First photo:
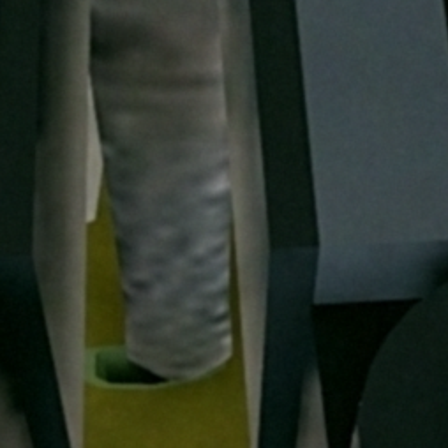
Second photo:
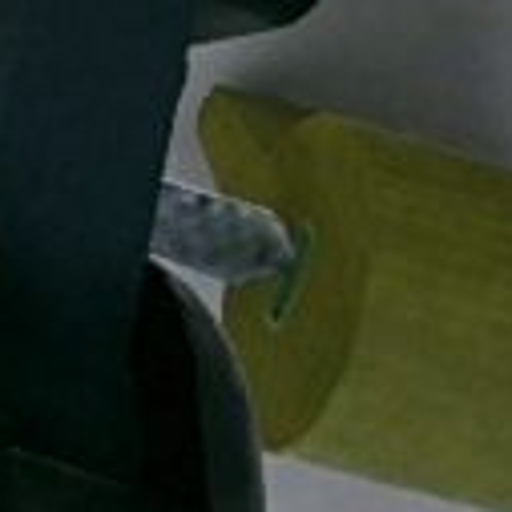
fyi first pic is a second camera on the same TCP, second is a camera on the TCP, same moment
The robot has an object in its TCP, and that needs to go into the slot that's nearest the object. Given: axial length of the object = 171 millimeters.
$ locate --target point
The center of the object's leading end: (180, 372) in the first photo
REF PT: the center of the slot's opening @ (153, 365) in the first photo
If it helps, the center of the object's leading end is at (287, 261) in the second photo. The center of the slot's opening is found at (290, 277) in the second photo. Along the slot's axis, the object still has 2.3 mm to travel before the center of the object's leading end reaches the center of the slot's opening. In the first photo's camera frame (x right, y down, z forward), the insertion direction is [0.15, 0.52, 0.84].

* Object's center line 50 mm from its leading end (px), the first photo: (166, 117)
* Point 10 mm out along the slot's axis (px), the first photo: (134, 310)

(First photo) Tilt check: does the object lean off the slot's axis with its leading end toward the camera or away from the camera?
Away

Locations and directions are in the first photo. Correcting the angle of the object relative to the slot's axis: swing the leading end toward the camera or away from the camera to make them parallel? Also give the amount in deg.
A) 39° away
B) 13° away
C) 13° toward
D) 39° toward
C
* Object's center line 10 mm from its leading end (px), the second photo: (217, 237)
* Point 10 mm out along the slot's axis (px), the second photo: (211, 255)

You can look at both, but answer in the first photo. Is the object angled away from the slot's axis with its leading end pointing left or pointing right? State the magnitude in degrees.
Left, 5°

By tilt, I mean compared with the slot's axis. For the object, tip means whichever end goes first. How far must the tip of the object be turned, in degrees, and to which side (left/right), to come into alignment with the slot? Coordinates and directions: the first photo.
5 degrees, right
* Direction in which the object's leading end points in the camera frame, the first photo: [0.01, 0.36, 0.93]

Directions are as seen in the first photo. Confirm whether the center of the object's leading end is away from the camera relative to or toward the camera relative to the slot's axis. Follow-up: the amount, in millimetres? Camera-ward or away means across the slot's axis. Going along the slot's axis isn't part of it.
Toward, 3.1 mm

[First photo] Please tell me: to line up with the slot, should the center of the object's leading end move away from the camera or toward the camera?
Away
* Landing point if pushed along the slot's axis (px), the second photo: (306, 266)
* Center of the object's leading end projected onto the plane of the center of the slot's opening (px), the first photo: (184, 384)
